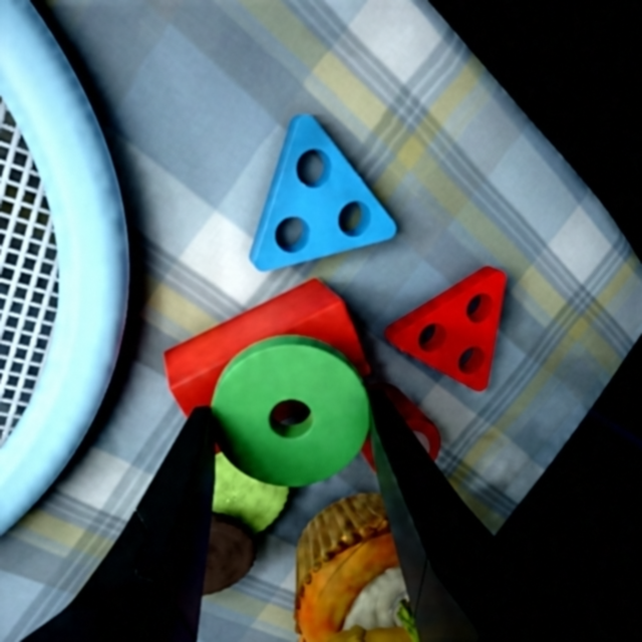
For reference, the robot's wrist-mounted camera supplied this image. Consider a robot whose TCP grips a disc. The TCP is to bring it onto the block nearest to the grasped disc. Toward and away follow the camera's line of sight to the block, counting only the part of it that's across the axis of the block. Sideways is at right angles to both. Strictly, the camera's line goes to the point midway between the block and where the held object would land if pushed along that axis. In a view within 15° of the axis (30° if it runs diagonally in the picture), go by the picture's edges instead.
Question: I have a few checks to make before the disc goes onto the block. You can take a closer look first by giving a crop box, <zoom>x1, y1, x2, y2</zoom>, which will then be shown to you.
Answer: <zoom>110, 170, 490, 550</zoom>
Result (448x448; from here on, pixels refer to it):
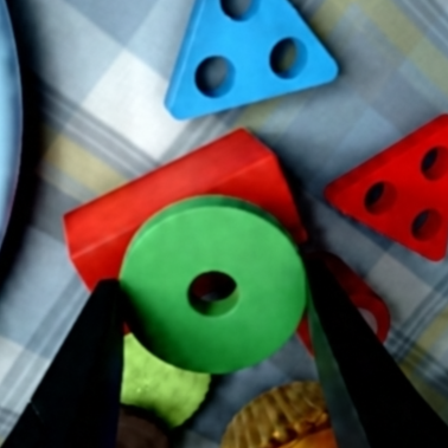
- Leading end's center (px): [213, 278]
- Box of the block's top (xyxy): [66, 152, 310, 342]
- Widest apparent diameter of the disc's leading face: 181 px
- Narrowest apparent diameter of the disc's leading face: 161 px
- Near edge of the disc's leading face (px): [173, 202]
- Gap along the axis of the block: 16.7 mm
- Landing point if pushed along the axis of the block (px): [196, 249]
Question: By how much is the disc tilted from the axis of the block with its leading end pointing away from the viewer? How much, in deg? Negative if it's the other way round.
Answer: +7.9
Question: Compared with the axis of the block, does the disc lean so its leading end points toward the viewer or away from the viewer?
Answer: Away
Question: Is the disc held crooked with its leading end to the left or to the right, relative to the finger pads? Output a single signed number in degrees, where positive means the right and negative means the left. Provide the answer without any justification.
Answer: +0.1
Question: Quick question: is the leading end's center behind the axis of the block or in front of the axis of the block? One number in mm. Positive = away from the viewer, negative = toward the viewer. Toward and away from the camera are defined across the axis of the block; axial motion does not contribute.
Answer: +0.4
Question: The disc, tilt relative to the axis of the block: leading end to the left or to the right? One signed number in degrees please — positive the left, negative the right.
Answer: -13.1
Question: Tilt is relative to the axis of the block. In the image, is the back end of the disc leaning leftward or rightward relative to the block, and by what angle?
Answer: Leftward, 13.1°
